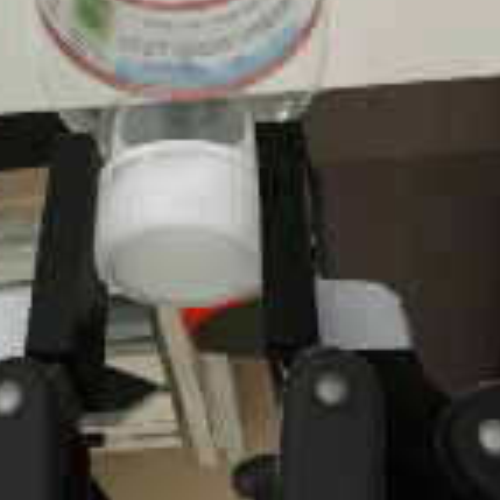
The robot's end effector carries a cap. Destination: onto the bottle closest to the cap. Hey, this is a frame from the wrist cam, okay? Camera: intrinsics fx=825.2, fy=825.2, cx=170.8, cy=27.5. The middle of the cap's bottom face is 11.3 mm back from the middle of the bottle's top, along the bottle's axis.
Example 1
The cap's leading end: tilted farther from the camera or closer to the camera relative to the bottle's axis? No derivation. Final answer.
Closer
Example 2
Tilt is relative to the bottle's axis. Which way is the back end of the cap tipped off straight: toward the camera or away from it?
The back end is tipped away from the camera.
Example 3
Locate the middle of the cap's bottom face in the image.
(182, 189)
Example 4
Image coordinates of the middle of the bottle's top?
(182, 138)
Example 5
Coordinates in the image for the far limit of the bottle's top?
(183, 192)
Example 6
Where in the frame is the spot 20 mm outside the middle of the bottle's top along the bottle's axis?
(184, 229)
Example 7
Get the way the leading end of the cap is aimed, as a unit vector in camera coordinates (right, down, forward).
[0.02, -0.72, 0.69]
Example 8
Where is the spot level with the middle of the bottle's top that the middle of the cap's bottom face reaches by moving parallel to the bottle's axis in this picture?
(181, 139)
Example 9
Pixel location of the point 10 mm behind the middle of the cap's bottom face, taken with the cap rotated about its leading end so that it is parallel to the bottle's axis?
(184, 238)
